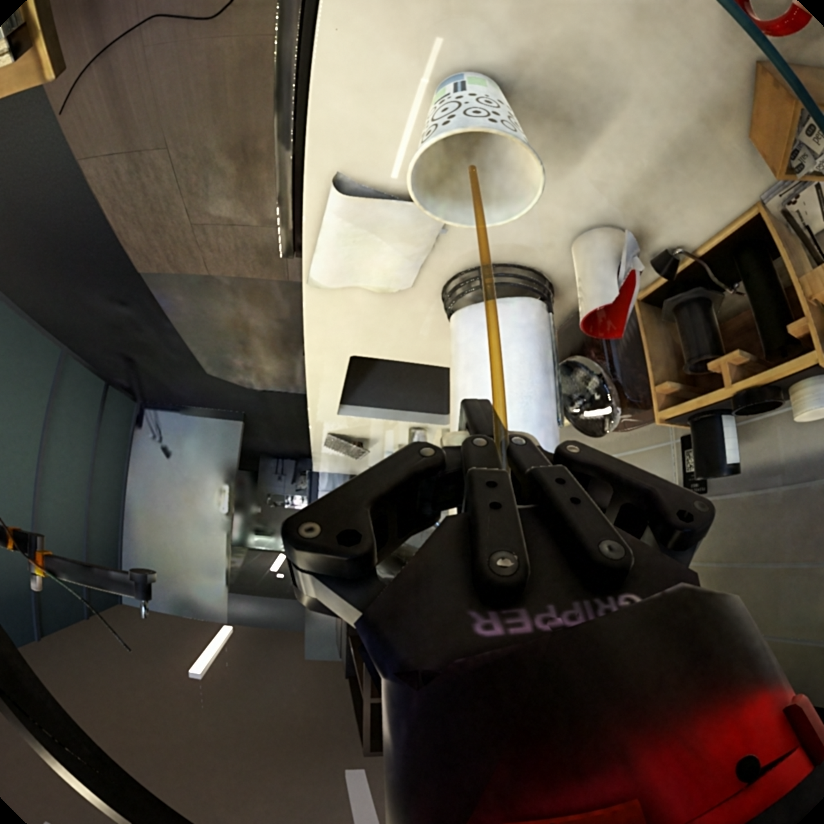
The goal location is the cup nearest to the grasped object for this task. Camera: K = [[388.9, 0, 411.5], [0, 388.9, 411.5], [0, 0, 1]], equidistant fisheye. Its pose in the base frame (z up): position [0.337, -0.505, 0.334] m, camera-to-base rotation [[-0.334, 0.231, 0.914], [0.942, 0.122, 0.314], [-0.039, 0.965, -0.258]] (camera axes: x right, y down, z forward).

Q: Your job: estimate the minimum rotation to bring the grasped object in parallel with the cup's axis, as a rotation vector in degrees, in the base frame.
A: [0, 5, 0]
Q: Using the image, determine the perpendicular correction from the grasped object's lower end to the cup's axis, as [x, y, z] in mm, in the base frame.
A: [28.2, 18.7, 0.0]
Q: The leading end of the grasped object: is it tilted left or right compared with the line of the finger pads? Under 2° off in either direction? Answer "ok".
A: ok
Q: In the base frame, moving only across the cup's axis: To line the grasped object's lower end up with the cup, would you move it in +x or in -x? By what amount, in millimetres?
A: 28.2 mm +x
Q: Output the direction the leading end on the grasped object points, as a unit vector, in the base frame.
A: [0.08, 0.00, -1.00]
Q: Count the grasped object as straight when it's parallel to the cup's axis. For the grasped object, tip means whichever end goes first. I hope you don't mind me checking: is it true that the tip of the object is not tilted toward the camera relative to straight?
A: Yes
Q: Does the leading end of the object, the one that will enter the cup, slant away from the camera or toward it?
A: away
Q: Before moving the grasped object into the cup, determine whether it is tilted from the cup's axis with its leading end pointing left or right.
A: Left
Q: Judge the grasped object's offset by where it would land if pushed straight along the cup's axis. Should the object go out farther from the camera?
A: Yes
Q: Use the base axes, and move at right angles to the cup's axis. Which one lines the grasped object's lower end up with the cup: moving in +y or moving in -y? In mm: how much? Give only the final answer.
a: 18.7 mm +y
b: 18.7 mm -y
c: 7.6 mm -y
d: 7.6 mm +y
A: a
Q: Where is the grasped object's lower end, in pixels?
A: (472, 167)
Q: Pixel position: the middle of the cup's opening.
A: (477, 184)
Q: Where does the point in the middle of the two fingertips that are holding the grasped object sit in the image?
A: (471, 419)
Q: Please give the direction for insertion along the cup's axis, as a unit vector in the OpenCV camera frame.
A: [0.04, -0.97, 0.26]
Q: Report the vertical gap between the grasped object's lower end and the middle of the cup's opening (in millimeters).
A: 24.3
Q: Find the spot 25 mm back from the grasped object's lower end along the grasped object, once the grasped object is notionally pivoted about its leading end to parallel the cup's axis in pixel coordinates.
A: (474, 198)
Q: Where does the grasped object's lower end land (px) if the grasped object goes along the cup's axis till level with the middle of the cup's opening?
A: (469, 142)
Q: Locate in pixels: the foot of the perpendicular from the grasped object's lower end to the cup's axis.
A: (479, 209)
